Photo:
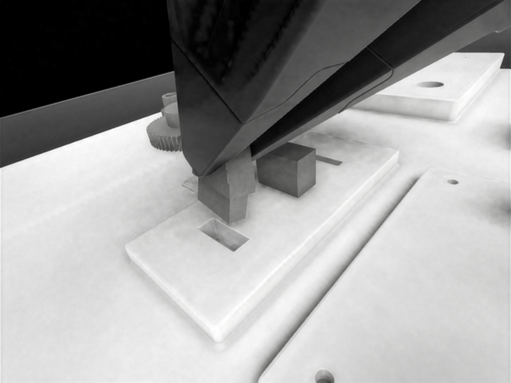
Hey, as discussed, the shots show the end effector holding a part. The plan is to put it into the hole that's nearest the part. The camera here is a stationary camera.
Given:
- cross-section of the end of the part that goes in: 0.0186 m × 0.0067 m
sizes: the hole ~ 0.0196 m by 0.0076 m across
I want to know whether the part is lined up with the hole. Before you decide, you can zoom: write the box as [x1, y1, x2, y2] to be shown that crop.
[170, 160, 290, 280]
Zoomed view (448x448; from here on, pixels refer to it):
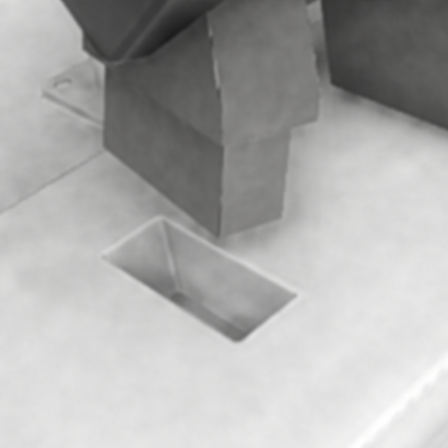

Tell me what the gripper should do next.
Tilt the part's top 14° left and 5° towards the camera, pivoting on its lower end. Roll it 7° counterclockwise, as seen from its top. Shift the part 1.3 mm left and 1.1 mm towards the camera. Then slide it straight in.

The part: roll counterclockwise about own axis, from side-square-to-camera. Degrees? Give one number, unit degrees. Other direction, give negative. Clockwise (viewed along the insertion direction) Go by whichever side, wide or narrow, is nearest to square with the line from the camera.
36
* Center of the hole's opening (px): (195, 273)
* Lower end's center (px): (188, 180)
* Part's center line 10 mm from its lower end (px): (195, 77)
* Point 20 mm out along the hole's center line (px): (153, 90)
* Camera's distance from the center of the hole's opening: 10.1 cm
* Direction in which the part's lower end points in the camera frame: [-0.11, 0.90, 0.42]
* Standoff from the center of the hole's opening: 9.6 mm
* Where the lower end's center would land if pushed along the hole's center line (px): (206, 263)
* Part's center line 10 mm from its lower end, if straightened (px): (167, 85)
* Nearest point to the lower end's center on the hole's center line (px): (176, 190)
